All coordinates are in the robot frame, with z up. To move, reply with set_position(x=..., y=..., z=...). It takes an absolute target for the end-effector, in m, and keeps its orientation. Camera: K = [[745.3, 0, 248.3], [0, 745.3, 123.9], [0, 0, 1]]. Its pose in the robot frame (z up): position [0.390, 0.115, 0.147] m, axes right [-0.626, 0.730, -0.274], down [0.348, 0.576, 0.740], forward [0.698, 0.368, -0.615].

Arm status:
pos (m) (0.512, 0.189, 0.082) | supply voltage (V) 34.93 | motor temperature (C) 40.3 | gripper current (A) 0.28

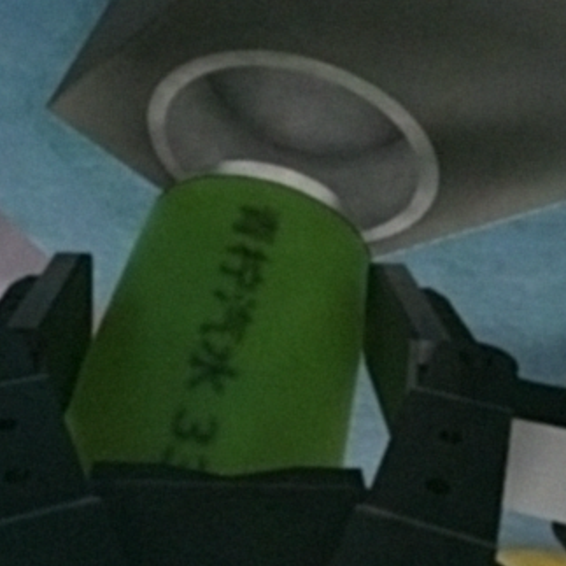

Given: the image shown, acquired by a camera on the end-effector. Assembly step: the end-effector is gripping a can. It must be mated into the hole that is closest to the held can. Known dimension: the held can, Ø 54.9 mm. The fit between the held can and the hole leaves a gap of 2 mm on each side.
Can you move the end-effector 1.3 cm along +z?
set_position(x=0.512, y=0.189, z=0.095)
